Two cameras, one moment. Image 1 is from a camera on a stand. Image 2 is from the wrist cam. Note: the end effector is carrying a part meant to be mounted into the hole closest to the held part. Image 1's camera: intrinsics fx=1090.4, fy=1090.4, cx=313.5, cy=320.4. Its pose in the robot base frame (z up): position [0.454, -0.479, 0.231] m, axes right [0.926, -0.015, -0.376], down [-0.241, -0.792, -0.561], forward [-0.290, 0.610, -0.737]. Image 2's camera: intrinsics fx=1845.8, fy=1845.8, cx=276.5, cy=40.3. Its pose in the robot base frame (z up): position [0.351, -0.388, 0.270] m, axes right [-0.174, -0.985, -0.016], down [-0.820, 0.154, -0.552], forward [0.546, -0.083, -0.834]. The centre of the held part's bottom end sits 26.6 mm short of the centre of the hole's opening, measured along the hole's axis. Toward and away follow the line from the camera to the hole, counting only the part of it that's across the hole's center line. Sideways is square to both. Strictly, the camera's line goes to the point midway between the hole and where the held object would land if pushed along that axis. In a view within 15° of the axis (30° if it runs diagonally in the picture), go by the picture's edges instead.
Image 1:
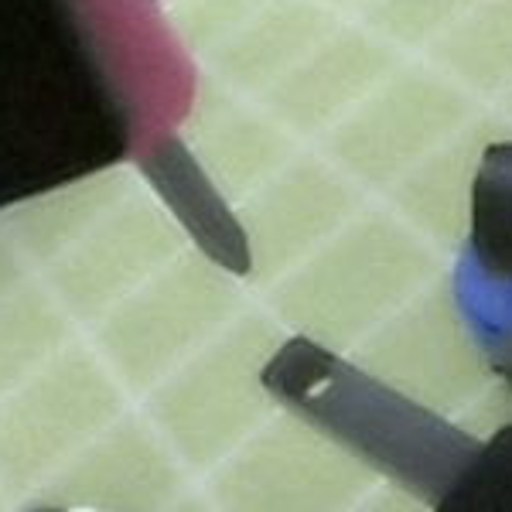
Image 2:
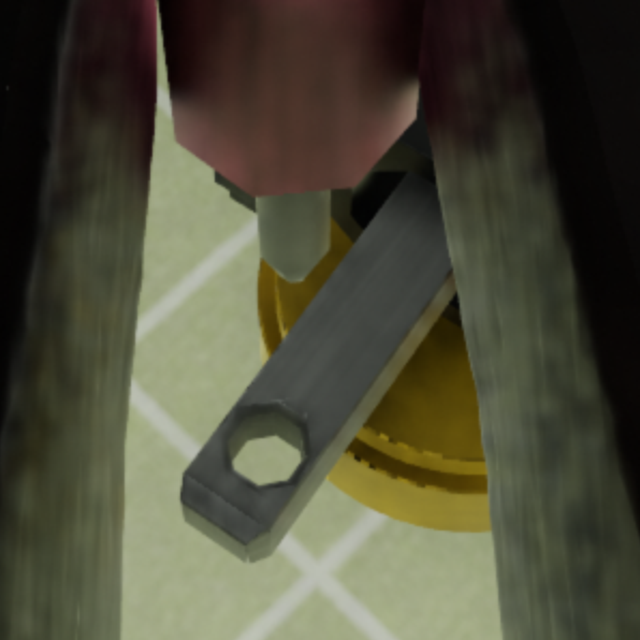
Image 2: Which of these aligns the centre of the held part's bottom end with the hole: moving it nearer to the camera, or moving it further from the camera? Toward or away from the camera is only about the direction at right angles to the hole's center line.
Nearer
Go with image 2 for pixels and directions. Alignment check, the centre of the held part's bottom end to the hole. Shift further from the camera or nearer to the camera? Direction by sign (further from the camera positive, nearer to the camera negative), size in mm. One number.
-3.3
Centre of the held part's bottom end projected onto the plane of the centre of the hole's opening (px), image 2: (296, 407)
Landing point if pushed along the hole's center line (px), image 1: (329, 389)
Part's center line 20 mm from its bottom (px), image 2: (291, 137)
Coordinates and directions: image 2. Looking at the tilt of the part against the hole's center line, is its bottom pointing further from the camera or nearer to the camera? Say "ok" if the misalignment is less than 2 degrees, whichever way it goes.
ok
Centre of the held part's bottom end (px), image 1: (244, 270)
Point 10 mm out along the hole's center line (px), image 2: (263, 399)
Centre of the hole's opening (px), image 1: (309, 374)
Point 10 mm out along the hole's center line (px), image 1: (279, 333)
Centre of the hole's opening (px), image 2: (266, 445)
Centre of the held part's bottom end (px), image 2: (294, 270)
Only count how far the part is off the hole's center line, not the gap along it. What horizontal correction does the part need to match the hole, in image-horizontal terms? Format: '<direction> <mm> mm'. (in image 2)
left 2.8 mm
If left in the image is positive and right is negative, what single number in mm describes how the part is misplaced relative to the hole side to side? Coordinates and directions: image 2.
-2.8 mm
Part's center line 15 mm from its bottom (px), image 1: (182, 185)
